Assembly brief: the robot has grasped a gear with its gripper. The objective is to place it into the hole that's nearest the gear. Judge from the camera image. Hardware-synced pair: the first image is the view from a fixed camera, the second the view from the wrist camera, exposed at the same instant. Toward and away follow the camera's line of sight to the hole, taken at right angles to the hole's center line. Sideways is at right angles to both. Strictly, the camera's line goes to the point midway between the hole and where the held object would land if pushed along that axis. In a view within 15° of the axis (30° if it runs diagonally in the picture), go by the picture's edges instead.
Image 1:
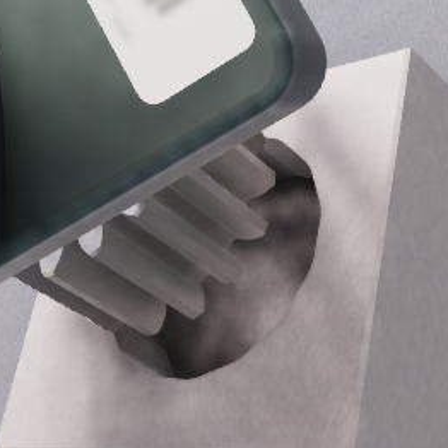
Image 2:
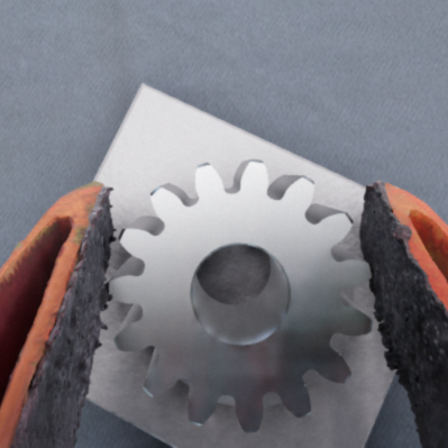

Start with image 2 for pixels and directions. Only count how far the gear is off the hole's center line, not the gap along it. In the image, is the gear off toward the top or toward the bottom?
Top
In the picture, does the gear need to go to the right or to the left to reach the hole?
It needs to go to the right.
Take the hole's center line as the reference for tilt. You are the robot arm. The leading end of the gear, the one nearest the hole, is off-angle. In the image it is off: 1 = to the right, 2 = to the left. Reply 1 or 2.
2
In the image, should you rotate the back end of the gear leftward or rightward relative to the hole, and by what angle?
Leftward, 3°
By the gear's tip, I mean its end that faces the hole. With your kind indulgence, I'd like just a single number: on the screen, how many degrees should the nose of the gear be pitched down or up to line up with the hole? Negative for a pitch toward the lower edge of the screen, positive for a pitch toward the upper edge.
-4°
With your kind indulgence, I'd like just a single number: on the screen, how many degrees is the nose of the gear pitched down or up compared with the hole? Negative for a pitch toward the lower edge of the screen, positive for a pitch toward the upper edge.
+4°
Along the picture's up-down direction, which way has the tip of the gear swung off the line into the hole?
Upward
